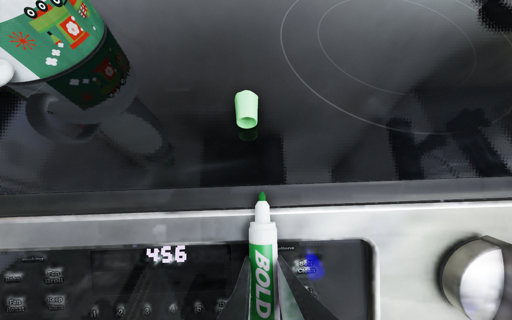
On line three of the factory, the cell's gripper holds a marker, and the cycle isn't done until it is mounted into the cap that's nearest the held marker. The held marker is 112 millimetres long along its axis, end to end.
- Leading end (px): (261, 191)
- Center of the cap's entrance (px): (247, 122)
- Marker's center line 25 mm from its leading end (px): (262, 232)
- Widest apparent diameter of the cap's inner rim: 19 px
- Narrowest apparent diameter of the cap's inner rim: 11 px
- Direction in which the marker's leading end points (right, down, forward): [-0.02, -0.98, 0.20]
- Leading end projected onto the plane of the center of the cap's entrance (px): (257, 123)
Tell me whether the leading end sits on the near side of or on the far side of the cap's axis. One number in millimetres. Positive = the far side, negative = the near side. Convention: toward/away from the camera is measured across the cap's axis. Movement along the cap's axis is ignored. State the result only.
1.6
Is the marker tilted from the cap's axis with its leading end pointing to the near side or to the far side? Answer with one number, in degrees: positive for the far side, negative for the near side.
-12.5
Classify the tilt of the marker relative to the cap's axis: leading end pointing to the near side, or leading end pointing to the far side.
Near side
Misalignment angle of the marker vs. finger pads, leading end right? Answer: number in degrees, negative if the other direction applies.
-0.1
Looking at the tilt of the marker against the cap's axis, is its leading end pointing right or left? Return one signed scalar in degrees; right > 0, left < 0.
1.7
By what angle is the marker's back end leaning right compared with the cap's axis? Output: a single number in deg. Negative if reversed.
-1.7
